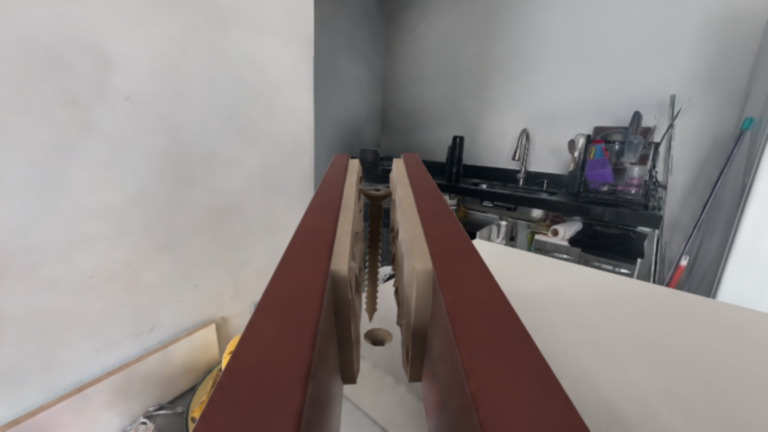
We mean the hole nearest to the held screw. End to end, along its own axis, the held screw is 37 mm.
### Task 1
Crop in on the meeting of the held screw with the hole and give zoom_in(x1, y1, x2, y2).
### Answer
zoom_in(280, 210, 460, 390)
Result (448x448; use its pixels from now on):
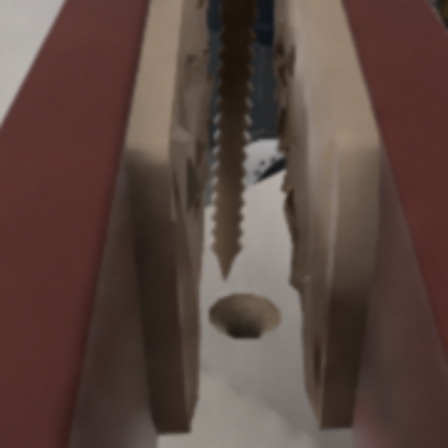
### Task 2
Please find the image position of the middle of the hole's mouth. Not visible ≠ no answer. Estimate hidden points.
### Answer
(245, 315)
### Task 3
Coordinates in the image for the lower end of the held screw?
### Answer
(224, 282)
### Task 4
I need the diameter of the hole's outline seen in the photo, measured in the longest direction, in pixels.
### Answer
61
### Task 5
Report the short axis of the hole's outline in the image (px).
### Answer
38
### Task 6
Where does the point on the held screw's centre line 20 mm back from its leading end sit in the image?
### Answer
(232, 115)
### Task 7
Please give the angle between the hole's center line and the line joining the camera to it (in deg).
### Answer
54
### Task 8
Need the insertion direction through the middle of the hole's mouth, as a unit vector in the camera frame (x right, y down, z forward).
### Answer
[-0.05, 0.97, 0.24]
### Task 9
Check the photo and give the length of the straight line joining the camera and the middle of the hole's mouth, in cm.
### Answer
8.5 cm
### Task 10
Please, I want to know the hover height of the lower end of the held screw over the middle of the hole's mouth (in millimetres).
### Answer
2.6
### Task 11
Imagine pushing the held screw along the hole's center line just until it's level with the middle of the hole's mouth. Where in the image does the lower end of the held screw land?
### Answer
(223, 304)
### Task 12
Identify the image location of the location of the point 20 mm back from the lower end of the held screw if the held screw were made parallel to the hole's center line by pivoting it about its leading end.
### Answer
(232, 107)
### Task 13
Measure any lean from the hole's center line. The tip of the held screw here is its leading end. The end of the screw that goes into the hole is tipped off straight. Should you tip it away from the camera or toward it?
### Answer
toward
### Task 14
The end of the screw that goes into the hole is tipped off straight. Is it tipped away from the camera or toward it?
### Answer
away
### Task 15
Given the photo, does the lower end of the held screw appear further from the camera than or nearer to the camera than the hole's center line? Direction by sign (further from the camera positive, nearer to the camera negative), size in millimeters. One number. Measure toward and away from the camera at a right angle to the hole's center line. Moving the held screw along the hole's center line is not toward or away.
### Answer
1.7
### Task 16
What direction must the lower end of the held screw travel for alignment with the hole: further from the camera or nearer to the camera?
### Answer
Nearer
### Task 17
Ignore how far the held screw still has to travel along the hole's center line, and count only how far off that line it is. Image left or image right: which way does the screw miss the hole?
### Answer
Image left
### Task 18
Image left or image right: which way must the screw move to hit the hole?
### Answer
Image right
